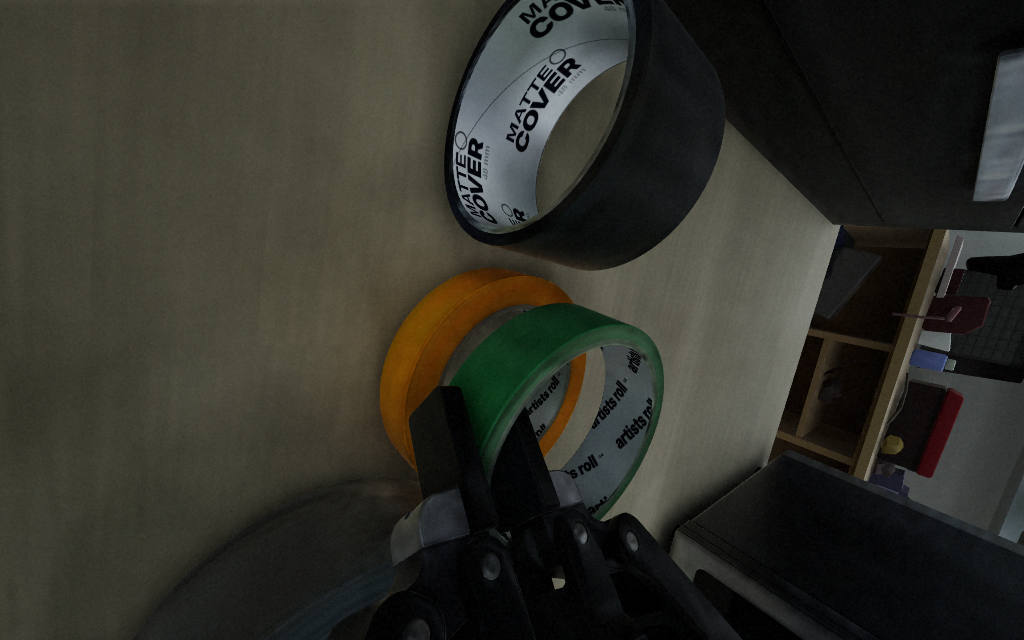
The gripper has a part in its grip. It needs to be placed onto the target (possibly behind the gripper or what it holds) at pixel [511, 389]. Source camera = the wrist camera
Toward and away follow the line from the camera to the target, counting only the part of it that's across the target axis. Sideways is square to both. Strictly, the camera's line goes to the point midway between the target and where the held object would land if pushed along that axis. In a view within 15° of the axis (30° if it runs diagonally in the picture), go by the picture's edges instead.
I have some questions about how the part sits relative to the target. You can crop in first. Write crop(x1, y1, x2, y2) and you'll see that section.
crop(280, 120, 730, 570)
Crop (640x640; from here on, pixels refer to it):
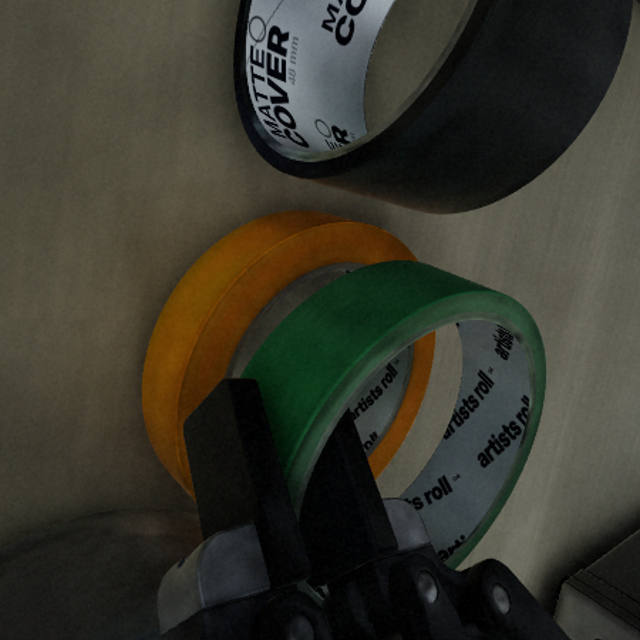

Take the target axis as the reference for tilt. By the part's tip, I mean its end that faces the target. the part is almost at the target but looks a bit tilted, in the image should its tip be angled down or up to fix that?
its tip should be angled down.

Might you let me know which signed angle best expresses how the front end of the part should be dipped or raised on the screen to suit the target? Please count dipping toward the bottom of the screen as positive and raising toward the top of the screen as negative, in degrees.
+5°

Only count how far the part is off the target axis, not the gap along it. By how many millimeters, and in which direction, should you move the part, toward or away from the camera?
12 mm away from the camera

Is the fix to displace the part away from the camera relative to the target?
Yes

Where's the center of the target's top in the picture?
(329, 383)

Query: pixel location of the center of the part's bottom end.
(365, 418)

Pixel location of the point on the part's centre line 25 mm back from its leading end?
(430, 468)

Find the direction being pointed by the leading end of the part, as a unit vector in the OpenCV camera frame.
[-0.58, -0.31, 0.75]

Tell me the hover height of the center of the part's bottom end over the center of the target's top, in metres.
0.029 m

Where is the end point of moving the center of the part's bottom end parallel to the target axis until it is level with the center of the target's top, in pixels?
(302, 380)
